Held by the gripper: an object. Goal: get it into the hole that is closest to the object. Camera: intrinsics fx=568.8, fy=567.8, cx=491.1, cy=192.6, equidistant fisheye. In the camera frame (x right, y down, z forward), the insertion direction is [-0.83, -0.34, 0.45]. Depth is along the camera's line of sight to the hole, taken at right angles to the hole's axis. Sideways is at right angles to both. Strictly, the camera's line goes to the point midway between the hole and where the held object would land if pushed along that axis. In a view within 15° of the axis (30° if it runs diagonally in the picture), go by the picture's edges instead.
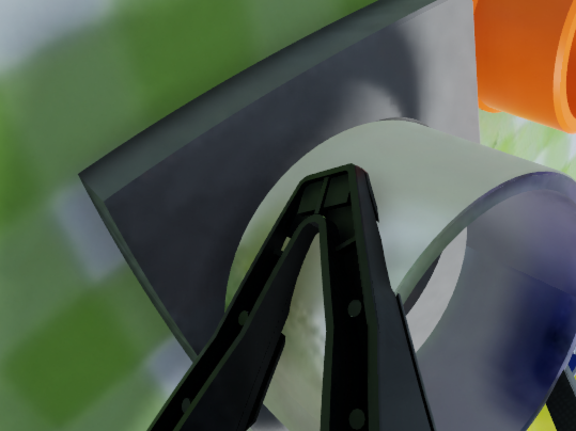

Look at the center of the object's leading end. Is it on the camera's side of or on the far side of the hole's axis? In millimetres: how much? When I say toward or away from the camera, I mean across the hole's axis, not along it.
29 mm to the camera's side
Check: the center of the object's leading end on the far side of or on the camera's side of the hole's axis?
camera's side
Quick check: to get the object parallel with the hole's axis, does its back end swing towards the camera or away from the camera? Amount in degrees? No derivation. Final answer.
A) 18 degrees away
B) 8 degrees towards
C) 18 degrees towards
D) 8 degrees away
D
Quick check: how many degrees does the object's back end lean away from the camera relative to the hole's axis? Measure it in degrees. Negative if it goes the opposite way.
-8
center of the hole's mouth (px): (372, 249)
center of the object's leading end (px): (369, 279)
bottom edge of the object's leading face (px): (294, 414)
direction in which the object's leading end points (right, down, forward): [-0.77, -0.30, 0.57]
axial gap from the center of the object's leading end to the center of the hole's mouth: 24 mm
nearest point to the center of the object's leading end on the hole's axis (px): (429, 280)
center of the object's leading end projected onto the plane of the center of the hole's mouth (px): (309, 243)
